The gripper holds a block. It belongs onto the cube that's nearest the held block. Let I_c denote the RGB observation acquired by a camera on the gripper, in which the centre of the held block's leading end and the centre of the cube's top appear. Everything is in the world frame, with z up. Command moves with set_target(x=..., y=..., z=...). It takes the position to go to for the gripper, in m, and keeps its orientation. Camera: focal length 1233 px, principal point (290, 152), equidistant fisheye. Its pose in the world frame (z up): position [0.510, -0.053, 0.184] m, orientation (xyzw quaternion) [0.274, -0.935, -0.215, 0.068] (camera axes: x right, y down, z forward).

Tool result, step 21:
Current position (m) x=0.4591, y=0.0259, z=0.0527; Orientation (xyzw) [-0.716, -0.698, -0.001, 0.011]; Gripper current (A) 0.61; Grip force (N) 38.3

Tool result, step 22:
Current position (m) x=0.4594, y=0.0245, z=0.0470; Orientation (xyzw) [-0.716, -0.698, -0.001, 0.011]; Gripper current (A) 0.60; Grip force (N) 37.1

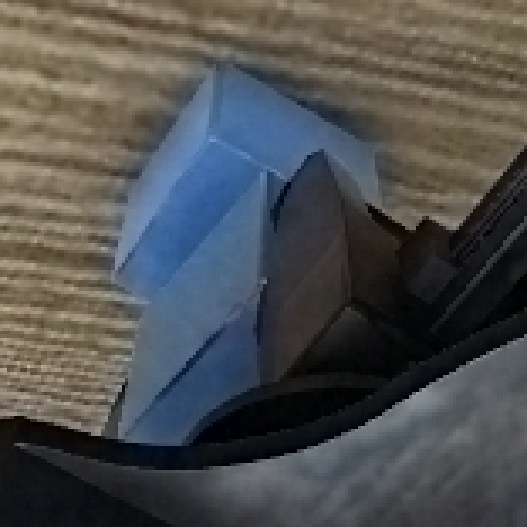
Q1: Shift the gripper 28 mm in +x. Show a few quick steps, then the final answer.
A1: Now at x=0.4594, y=0.0245, z=0.0470
Move by x=0.0280, y=0.0000, z=0.0000
x: 0.4594 + 0.0280 = 0.4874
y: 0.0245 + 0.0000 = 0.0245
z: 0.0470 + 0.0000 = 0.0470
Answer: set_target(x=0.4874, y=0.0245, z=0.0470)
